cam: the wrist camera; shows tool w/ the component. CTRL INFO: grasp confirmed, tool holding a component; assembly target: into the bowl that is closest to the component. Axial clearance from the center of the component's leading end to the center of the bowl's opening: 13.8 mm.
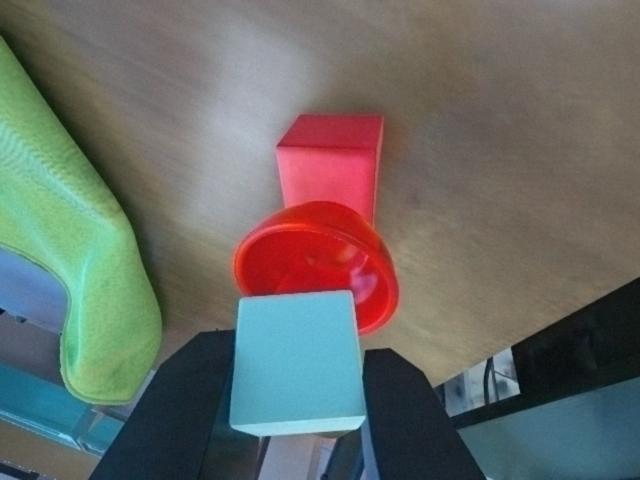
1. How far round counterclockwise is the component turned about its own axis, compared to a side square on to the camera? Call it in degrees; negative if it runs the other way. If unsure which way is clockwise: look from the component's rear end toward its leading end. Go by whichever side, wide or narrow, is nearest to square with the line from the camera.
4
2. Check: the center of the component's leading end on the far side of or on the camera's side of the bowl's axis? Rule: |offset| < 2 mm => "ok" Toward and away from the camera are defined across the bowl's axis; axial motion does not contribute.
camera's side
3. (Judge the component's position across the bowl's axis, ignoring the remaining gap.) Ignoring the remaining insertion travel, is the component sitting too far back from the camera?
No.
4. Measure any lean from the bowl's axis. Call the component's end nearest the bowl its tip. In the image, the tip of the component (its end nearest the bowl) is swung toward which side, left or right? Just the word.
left
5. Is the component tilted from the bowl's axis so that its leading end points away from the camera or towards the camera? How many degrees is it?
towards, 11°
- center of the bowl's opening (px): (312, 290)
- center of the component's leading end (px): (300, 313)
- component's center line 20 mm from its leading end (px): (303, 410)
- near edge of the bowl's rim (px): (329, 236)
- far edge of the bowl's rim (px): (299, 329)
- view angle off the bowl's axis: 51°
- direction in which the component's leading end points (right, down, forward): [-0.06, -0.82, 0.56]
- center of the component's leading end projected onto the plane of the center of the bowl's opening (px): (314, 271)
